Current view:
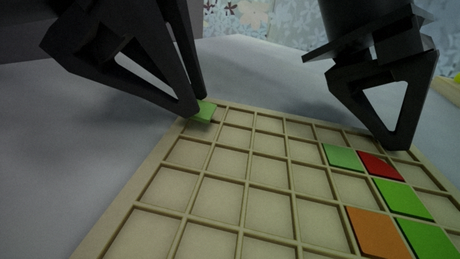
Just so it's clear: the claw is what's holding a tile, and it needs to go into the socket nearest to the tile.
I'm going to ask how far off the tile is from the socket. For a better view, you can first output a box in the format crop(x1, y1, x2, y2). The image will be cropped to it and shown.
crop(160, 80, 260, 180)
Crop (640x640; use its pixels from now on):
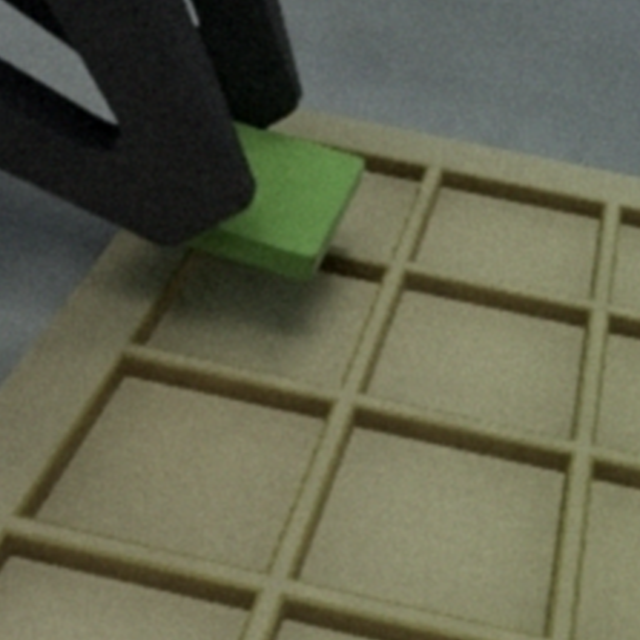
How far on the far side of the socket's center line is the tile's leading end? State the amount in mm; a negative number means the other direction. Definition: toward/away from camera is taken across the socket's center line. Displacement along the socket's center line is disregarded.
6.3
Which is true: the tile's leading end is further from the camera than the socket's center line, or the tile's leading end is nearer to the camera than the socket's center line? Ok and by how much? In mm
6.3 mm further
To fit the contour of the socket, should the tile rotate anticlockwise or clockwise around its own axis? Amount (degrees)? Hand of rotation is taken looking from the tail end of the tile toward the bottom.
1° anticlockwise
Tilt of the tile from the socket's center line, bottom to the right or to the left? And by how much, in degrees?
6° left
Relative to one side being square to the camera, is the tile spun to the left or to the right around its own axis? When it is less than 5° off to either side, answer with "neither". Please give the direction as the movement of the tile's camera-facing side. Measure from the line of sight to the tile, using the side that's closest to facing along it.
Left
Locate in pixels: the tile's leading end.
(244, 201)
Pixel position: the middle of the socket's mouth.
(268, 301)
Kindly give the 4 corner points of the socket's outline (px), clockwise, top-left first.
(207, 228), (387, 266), (339, 386), (132, 341)
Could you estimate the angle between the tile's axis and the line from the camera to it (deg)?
56
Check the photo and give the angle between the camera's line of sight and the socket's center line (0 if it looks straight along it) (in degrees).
53
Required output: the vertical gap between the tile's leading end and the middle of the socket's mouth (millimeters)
11.0
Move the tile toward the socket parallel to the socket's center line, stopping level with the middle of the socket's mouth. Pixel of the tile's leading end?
(242, 272)
